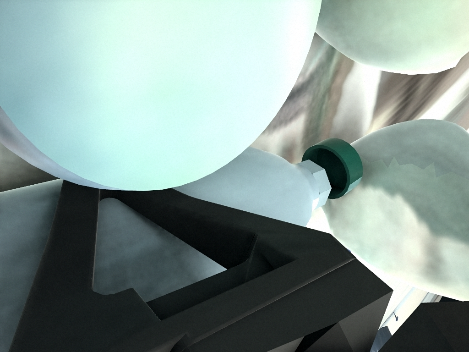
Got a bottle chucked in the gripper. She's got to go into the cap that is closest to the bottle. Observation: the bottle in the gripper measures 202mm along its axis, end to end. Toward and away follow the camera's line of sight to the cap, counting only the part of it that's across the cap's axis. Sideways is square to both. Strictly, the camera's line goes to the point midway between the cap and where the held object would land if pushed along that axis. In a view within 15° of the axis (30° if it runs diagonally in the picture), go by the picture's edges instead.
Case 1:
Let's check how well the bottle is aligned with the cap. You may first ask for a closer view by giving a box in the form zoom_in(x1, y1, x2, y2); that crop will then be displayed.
zoom_in(210, 120, 360, 270)
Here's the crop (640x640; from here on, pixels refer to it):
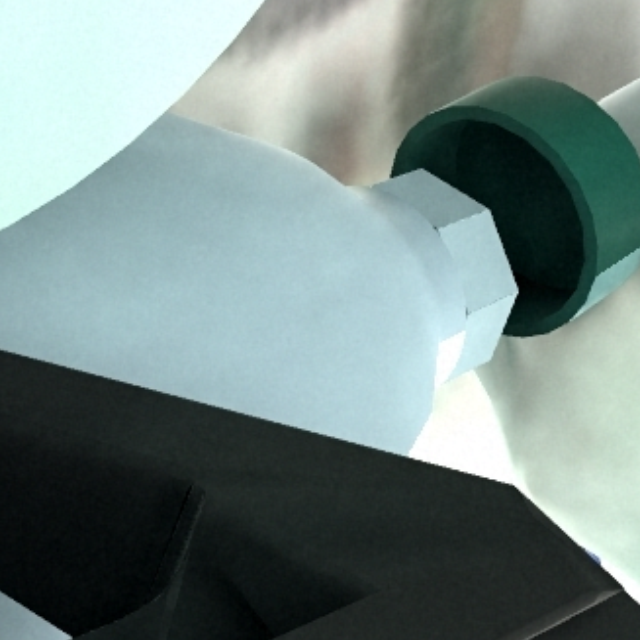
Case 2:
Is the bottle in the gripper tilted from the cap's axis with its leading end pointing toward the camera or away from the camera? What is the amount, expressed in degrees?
Away, 7 degrees
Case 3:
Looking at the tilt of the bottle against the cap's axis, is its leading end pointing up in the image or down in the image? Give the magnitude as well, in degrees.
Down, 5 degrees
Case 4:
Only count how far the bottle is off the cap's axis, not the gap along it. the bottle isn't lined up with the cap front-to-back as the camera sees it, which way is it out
back, away from the camera
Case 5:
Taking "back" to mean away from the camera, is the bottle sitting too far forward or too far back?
too far back
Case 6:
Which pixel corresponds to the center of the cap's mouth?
(487, 223)
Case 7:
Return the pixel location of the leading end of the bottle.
(424, 273)
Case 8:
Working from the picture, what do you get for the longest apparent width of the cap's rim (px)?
221 px
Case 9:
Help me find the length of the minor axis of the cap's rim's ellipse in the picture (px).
163 px
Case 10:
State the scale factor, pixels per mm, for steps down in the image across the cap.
7.3
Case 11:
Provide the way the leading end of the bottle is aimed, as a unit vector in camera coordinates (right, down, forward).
[0.73, -0.23, 0.65]
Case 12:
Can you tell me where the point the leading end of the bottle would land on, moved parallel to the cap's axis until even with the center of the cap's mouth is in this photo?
(478, 240)
